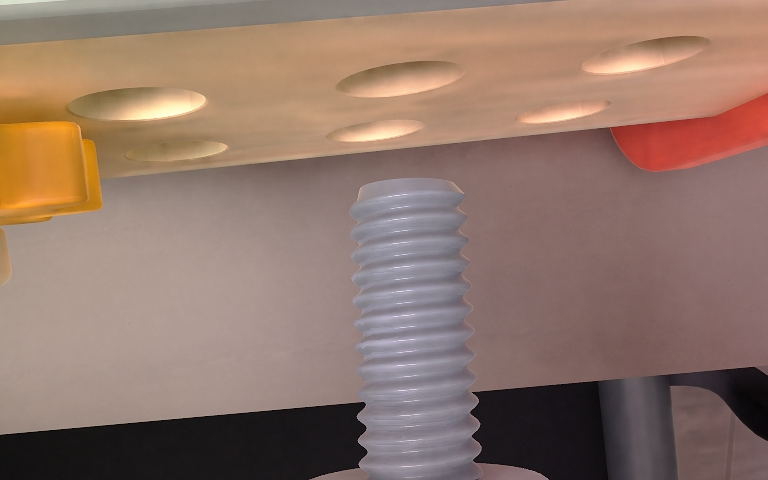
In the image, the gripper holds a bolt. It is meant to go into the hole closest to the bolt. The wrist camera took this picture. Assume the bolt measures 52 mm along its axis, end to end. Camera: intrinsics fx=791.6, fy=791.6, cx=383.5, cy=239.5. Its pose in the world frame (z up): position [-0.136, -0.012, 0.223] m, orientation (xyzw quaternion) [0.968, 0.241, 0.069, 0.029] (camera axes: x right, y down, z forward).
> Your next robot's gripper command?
Swing the bolt's back end 4° right and 4° farther from the camera, pivoting on its leading end. Shift the bolt 1 mm right. Then push it straight in.
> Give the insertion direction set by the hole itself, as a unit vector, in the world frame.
[-0.56, 0.81, -0.16]
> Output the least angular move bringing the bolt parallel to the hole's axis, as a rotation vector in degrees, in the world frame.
[2, 3, 5]
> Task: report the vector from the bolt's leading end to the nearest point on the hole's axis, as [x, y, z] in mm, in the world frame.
[0.5, 0.3, -0.2]
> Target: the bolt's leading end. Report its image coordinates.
(410, 187)
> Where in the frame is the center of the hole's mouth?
(400, 79)
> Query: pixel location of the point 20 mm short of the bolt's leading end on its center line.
(417, 336)
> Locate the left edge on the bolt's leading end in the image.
(356, 189)
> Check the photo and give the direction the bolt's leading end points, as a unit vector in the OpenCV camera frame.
[-0.04, -0.99, 0.13]
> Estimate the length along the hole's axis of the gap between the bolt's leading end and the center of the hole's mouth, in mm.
15
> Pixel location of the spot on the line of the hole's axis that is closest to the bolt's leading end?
(414, 186)
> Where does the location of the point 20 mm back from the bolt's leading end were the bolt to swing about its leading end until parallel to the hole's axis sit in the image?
(429, 335)
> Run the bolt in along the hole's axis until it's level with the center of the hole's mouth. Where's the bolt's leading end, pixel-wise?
(396, 79)
